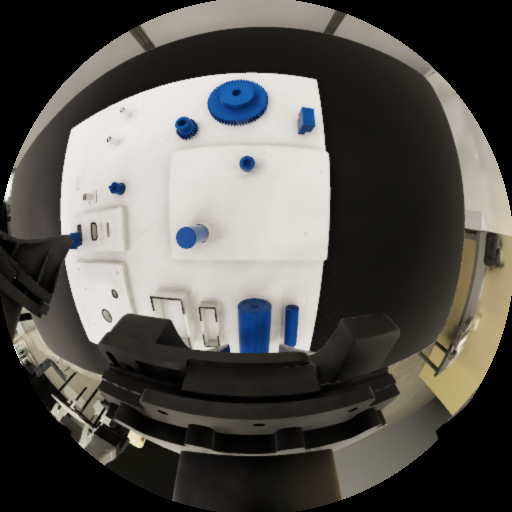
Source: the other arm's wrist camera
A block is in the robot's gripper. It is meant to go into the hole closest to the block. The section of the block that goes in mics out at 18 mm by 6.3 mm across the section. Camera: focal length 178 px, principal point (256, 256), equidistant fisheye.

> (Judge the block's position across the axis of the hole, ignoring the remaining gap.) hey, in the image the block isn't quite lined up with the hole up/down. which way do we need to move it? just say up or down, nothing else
up
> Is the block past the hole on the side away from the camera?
No
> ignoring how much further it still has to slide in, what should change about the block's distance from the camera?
make it farther
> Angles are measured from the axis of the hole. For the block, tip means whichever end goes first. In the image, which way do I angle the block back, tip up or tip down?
Tip down
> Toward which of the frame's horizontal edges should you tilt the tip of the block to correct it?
Toward the bottom edge
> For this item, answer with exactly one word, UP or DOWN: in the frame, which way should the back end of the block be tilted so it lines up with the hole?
UP
